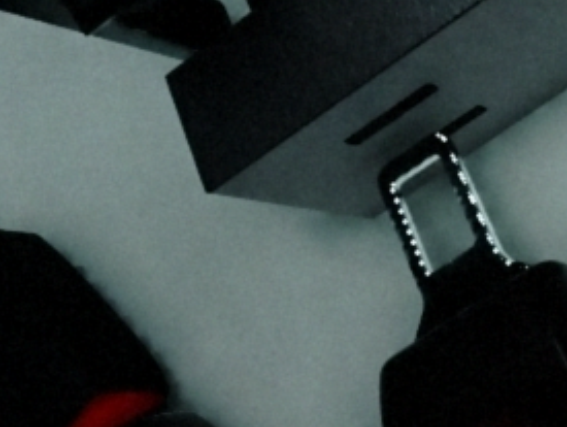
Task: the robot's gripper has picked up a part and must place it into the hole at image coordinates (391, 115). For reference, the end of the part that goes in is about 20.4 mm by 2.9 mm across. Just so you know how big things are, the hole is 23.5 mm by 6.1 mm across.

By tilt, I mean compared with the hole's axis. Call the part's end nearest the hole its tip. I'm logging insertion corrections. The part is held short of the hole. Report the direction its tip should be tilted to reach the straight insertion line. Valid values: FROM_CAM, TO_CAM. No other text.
TO_CAM
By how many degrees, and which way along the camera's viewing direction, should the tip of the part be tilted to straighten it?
6° toward the camera
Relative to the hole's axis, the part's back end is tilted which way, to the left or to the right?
left
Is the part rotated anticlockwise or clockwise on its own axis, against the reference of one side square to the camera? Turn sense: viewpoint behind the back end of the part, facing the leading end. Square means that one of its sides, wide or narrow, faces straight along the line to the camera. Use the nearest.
anticlockwise
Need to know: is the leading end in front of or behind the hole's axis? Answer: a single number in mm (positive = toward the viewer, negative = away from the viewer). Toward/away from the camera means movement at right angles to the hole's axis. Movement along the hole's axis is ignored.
-16
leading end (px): [409, 150]
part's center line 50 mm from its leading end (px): [496, 354]
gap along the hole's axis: 3 mm
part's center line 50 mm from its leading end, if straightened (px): [505, 355]
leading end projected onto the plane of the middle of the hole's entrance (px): [404, 139]
